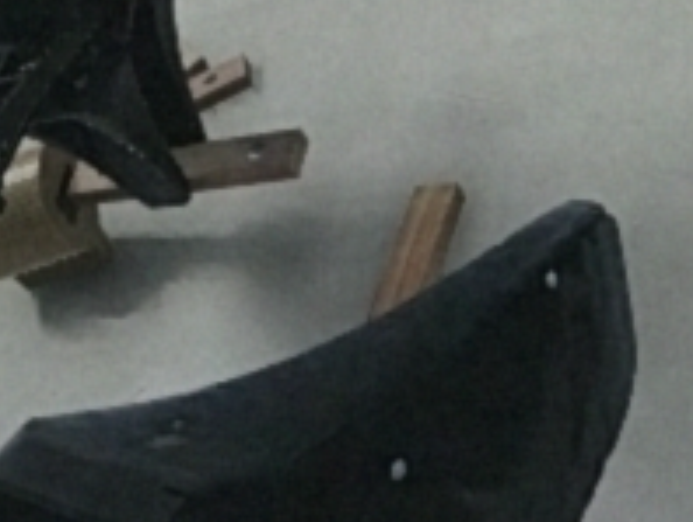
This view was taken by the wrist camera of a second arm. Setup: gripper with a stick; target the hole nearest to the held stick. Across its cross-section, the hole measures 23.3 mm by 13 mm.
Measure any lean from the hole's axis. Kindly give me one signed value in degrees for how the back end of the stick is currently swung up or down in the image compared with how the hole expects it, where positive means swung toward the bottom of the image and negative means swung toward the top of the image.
+8°

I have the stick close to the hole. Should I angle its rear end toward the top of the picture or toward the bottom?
Top

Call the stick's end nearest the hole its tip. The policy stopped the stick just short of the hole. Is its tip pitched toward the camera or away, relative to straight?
Its tip is pitched away from the camera.

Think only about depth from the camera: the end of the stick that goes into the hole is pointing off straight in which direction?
Away from the camera

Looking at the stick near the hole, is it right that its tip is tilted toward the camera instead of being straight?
No

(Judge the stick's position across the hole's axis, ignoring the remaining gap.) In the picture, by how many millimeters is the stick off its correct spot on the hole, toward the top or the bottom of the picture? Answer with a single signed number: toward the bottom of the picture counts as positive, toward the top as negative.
-3.3 mm
